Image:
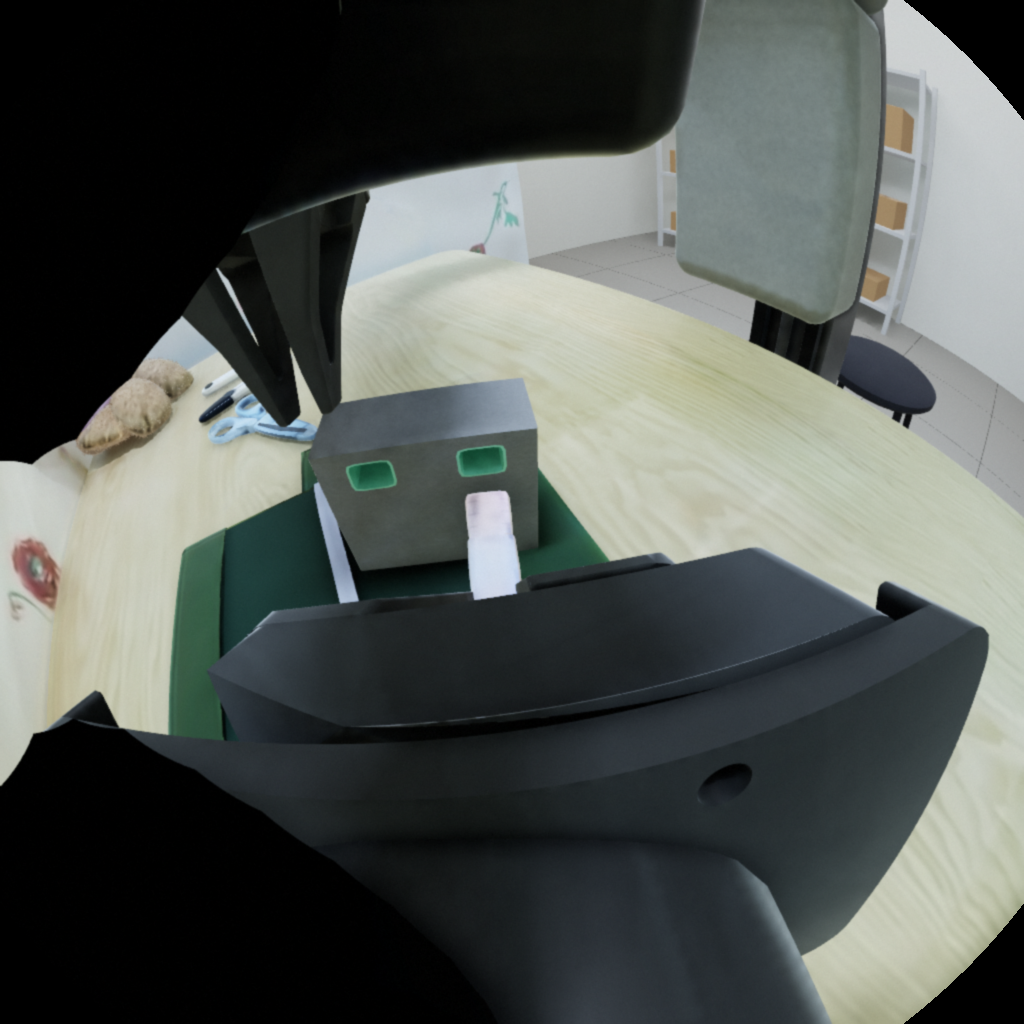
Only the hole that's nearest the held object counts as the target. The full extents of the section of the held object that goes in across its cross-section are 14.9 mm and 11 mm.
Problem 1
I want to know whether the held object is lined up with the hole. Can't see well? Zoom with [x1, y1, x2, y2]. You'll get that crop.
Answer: [330, 400, 570, 640]
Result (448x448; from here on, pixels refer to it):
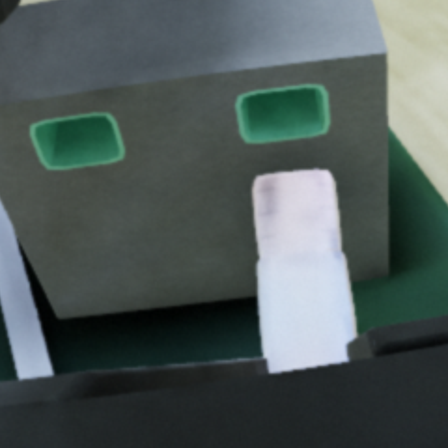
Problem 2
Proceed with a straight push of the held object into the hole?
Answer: Not yet. Tilt the held object's rear end 4° nearer to the camera, pivoting on its leading end. Shift the held object 4.3 mm nearer to the camera. Then slide it straight in.
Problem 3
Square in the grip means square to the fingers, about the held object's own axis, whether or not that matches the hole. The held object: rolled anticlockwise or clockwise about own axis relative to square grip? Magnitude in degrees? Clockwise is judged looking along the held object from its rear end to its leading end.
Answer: 6° clockwise
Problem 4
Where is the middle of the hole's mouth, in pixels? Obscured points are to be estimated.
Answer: (283, 114)
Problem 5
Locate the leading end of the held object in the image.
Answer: (292, 181)
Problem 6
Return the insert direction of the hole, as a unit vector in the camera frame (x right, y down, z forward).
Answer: [-0.13, -0.72, 0.68]
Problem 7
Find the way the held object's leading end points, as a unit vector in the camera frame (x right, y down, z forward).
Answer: [-0.11, -0.77, 0.63]
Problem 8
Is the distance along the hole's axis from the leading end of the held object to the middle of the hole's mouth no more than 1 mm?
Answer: No
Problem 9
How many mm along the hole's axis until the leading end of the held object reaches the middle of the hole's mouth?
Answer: 14.2 mm
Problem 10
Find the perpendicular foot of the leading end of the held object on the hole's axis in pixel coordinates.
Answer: (289, 165)
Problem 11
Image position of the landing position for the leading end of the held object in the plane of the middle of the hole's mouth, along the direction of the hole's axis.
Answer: (286, 131)
